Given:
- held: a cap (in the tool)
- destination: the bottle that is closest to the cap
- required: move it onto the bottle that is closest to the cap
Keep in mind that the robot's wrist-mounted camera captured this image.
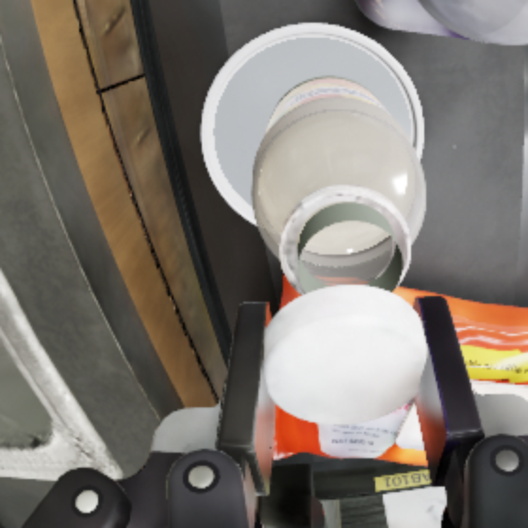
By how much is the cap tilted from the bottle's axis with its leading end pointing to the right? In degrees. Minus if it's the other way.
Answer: -1
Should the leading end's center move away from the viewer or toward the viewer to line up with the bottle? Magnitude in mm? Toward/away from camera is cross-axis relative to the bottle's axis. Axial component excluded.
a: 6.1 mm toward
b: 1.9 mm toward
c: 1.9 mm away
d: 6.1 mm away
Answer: a
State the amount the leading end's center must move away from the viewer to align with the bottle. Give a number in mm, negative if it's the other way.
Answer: -6.1
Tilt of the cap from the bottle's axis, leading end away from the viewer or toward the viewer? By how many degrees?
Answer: 8° toward
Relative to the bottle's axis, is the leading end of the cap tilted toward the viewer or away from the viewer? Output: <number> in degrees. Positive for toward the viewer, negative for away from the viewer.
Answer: 8
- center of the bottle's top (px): [345, 255]
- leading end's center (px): [344, 346]
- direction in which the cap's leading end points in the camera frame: [-0.06, -0.58, 0.81]
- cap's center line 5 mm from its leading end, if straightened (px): [346, 362]
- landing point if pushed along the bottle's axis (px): [337, 276]
